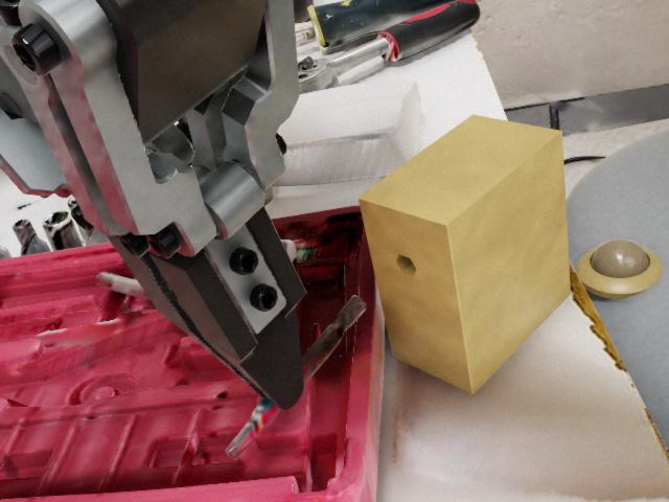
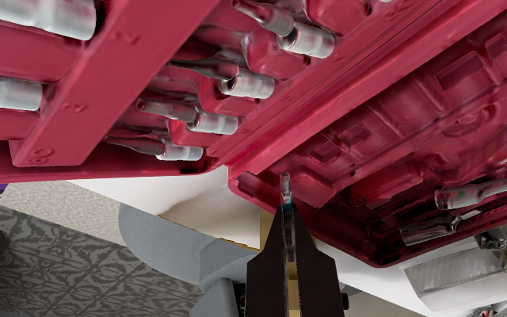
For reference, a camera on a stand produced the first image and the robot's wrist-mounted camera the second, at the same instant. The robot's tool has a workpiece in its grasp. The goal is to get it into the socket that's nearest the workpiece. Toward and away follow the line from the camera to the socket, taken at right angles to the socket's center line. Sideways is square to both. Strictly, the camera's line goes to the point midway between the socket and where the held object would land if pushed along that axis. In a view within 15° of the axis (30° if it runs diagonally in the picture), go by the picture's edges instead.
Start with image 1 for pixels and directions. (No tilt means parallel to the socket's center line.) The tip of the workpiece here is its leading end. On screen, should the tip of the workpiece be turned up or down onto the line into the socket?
down
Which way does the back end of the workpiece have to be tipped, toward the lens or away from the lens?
Toward the lens
